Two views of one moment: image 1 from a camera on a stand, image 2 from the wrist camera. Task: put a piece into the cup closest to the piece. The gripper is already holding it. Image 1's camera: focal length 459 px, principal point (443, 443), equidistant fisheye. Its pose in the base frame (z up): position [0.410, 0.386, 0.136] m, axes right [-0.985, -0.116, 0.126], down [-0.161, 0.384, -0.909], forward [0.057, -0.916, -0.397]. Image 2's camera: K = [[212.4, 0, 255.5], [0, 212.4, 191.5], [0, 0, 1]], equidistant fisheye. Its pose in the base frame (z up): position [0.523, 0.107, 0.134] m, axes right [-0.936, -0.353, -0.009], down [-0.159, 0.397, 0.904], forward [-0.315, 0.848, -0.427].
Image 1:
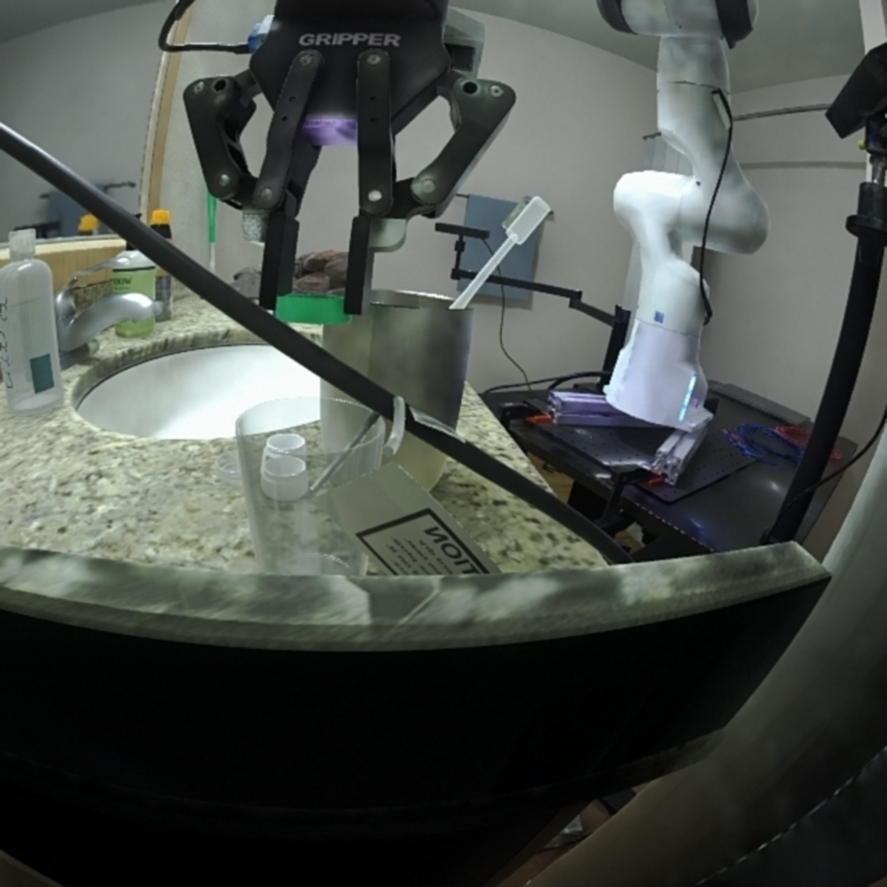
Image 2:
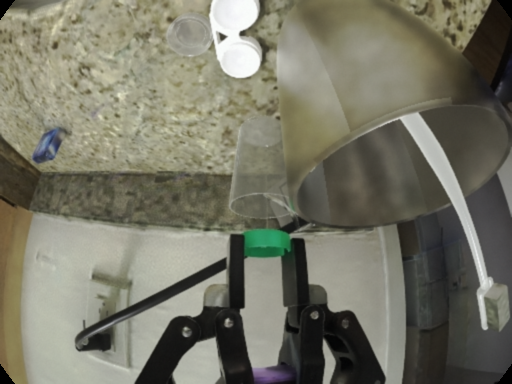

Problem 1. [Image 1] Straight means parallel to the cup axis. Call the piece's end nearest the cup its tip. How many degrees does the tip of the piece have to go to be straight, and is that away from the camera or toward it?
4°, away from the camera
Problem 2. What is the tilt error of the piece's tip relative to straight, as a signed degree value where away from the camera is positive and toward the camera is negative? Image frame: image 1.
-4°
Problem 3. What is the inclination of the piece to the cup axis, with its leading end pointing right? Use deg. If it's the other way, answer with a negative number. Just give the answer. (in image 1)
0
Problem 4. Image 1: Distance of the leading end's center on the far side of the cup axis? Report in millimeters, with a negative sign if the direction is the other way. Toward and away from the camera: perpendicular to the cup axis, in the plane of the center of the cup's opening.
31.0
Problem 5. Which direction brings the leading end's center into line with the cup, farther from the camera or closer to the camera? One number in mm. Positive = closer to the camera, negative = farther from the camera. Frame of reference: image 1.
31.0
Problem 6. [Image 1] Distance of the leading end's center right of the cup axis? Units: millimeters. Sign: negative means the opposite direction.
-0.3
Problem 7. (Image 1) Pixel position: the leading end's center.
(313, 320)
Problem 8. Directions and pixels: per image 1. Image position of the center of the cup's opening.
(310, 420)
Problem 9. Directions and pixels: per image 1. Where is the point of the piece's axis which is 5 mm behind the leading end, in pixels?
(314, 307)
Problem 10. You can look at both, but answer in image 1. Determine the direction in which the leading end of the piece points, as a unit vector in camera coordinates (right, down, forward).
[-0.11, 0.93, 0.34]
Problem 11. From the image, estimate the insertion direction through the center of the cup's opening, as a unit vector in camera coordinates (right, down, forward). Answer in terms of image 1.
[-0.13, 0.91, 0.40]
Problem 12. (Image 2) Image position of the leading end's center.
(263, 236)
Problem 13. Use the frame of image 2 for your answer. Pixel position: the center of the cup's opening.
(263, 207)
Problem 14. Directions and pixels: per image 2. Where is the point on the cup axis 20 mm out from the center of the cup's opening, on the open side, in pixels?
(263, 233)
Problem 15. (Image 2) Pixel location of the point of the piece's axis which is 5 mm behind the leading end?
(264, 245)
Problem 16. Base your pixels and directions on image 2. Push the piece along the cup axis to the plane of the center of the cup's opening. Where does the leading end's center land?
(263, 190)
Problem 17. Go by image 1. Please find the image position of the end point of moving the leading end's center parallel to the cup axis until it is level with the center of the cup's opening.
(310, 392)
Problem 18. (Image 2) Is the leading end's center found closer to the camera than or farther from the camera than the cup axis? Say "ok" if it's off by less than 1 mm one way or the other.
closer
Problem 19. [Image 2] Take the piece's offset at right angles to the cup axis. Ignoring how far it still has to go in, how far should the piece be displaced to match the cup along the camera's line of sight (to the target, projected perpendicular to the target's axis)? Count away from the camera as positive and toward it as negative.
+31.0 mm
